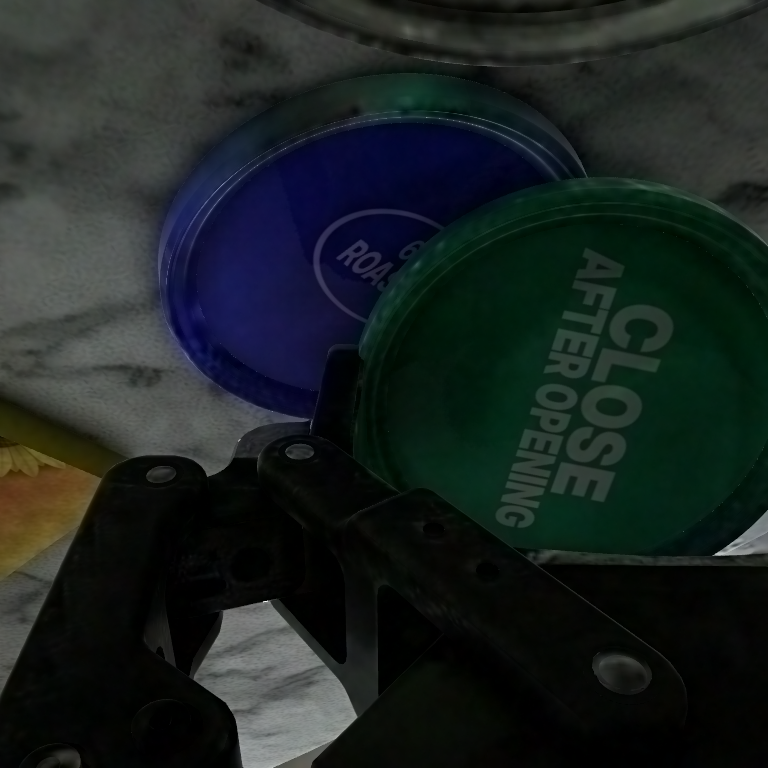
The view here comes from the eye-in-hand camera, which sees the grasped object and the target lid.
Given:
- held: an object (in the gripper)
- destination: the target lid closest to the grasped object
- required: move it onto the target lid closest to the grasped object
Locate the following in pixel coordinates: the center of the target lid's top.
[387, 294]

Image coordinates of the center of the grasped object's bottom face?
[577, 400]

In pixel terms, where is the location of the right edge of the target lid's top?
[602, 224]

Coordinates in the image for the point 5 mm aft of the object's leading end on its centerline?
[581, 414]

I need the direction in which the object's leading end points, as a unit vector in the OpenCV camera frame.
[0.03, -0.48, 0.88]

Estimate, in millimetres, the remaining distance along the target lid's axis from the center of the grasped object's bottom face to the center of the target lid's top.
24 mm

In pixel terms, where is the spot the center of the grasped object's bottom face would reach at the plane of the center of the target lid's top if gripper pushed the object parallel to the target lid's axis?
[542, 309]

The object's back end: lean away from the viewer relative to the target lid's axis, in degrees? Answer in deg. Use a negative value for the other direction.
-26

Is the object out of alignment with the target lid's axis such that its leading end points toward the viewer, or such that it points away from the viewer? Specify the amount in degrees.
away, 26 degrees

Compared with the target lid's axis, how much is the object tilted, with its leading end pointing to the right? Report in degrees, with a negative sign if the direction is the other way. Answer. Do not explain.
4

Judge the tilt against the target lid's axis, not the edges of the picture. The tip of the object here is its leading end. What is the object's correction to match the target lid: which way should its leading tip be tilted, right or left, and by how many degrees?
Left, 4 degrees

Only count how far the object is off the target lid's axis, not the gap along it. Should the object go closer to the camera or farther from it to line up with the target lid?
Closer

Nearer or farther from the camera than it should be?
farther

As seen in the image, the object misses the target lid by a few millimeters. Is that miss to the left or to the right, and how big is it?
To the right, 29 mm

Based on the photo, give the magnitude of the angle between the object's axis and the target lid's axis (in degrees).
26 degrees
